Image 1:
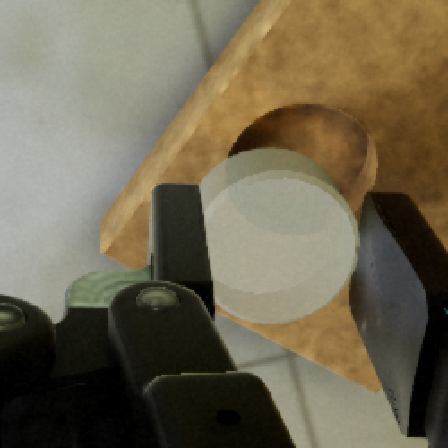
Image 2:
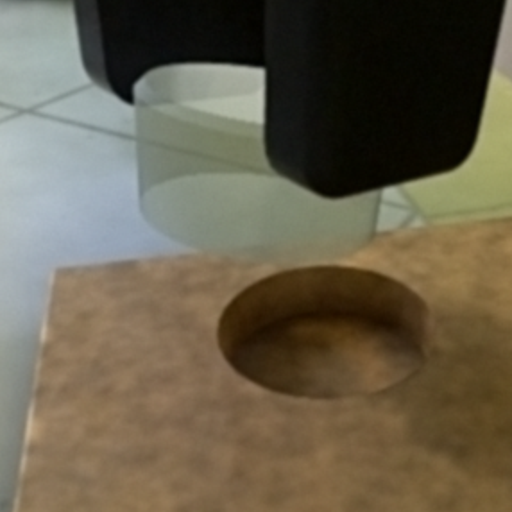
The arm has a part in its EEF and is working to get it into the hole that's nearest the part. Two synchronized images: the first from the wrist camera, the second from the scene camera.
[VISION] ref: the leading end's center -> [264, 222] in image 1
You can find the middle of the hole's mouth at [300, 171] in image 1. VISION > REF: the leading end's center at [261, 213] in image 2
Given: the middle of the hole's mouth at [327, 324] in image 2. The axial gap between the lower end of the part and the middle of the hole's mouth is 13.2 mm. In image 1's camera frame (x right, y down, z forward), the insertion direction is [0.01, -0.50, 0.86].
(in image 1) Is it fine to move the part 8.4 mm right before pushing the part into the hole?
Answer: No. Swing the part's tail end 4 degrees left and 10 degrees away from the camera, pivoting on its leading end. Then make that move, and slide it straight in.
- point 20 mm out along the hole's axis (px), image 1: [319, 231]
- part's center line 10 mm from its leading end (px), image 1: [274, 244]
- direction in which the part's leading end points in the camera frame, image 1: [0.00, -0.33, 0.94]
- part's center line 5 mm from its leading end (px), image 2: [264, 170]
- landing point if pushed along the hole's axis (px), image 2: [271, 306]
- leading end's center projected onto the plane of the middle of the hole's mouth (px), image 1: [255, 183]
